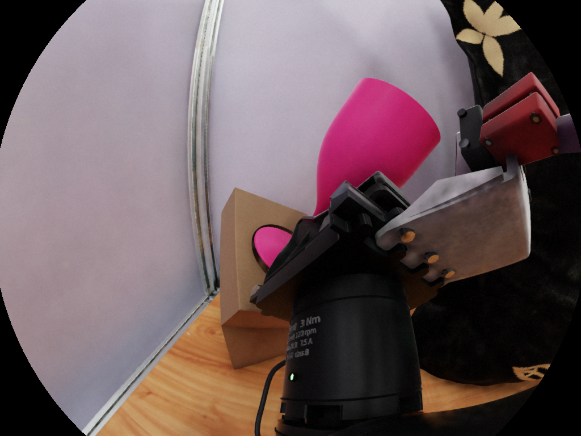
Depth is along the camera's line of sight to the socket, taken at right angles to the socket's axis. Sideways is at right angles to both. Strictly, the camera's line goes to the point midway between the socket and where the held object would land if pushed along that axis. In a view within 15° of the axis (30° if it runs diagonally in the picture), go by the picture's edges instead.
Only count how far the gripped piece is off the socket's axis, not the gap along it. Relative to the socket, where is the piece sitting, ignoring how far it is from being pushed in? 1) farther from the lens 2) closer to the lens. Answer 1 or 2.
2

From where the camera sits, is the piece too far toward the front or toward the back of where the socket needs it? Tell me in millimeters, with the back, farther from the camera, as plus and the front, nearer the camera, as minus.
-6.8 mm

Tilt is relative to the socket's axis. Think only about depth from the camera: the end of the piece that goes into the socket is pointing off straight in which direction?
Toward the camera
